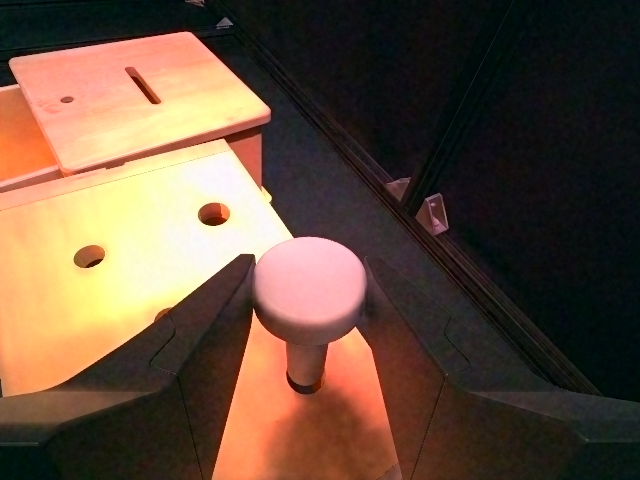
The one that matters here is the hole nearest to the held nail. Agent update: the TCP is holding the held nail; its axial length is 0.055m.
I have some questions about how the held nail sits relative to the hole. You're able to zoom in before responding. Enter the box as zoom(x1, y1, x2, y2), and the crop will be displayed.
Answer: zoom(260, 270, 390, 400)
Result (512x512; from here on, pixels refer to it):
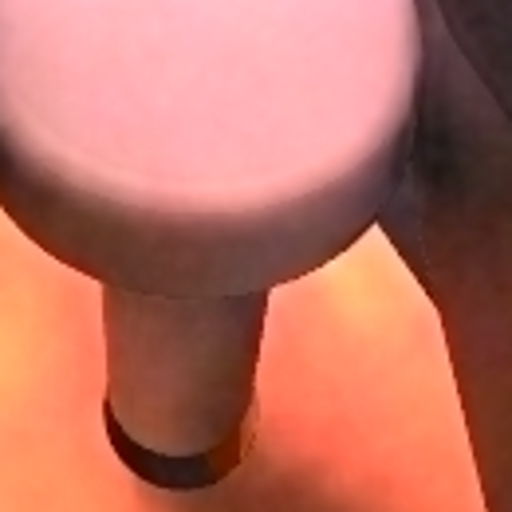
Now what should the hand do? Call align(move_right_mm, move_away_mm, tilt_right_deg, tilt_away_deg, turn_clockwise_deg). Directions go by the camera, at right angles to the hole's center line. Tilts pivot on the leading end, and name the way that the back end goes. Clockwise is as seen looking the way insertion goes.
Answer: align(0.7, 0.4, 7, -7, 0)
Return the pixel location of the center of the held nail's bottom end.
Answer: (180, 386)
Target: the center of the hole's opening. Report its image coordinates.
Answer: (181, 407)
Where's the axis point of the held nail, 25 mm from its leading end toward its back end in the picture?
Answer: (187, 247)
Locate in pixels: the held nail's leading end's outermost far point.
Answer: (202, 323)
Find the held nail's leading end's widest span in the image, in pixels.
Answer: 144
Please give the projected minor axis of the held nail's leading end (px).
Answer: 137
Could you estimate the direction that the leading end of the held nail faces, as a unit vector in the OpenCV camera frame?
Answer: [-0.05, 0.73, 0.69]
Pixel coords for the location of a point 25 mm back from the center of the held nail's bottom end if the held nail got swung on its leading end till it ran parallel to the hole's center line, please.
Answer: (211, 292)
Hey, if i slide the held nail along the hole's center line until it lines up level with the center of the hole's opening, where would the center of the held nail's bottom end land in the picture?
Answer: (173, 409)
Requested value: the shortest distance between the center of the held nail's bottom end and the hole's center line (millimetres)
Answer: 0.8
